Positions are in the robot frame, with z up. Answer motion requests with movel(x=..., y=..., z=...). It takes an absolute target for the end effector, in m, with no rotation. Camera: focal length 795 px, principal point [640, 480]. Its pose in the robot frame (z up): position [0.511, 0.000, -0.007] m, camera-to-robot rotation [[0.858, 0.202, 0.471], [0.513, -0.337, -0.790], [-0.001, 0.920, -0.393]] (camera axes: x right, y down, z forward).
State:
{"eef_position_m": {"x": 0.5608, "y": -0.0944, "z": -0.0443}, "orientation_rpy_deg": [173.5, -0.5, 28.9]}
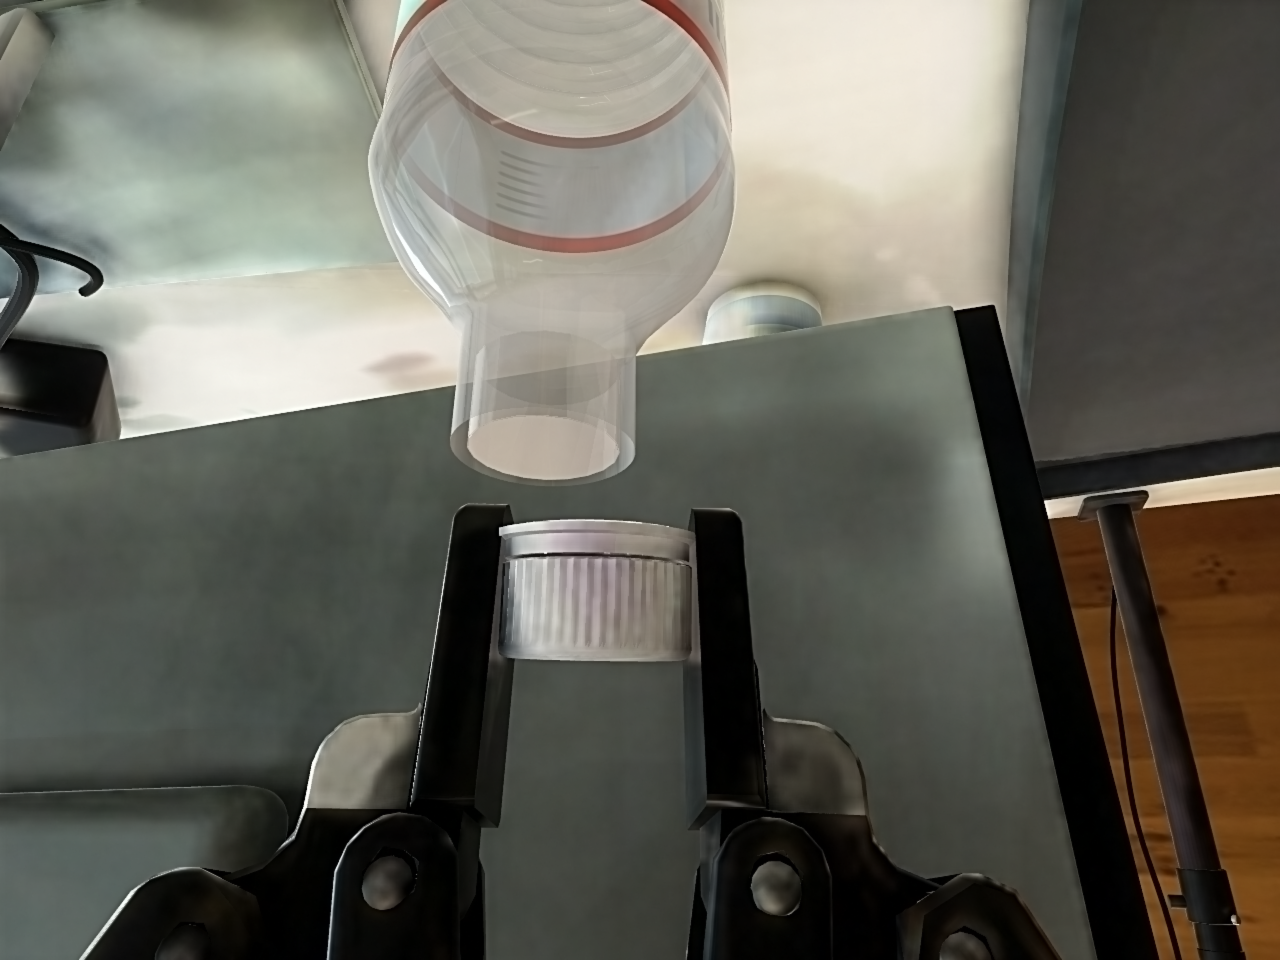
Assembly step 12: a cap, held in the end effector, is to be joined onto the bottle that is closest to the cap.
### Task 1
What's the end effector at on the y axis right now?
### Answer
-0.0944
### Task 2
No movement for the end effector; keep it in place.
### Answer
movel(x=0.5608, y=-0.0944, z=-0.0443)
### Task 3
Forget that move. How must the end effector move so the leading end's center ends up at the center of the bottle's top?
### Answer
movel(x=0.5560, y=-0.1028, z=-0.0586)
